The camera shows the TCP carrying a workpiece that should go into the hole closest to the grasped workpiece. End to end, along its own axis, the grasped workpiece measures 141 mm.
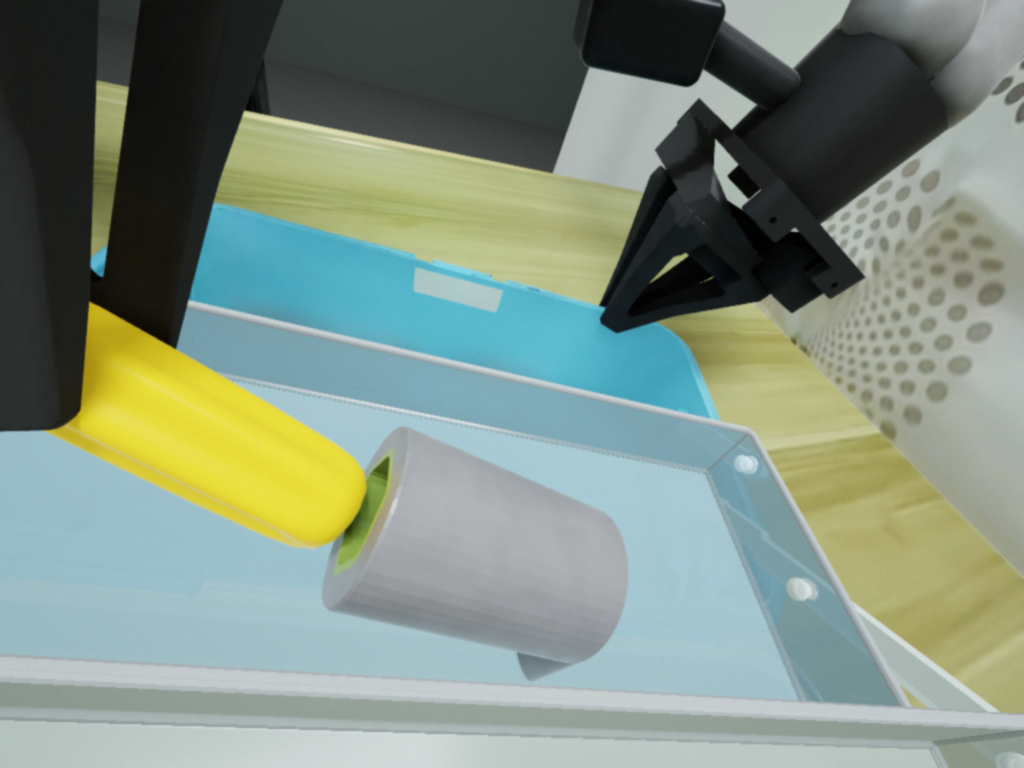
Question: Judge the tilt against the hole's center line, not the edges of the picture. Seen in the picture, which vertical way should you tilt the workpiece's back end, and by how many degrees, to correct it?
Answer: Down, 9°

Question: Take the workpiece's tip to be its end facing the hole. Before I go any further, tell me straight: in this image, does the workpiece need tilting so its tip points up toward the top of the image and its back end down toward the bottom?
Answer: Yes

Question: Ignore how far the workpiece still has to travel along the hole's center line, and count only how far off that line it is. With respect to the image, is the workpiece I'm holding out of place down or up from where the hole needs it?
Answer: down

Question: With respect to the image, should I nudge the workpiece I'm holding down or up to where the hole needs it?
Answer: up

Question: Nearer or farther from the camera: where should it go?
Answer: nearer

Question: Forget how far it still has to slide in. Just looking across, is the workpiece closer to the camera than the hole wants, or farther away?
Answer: farther away

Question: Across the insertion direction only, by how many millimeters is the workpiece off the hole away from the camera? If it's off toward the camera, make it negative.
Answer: +4 mm
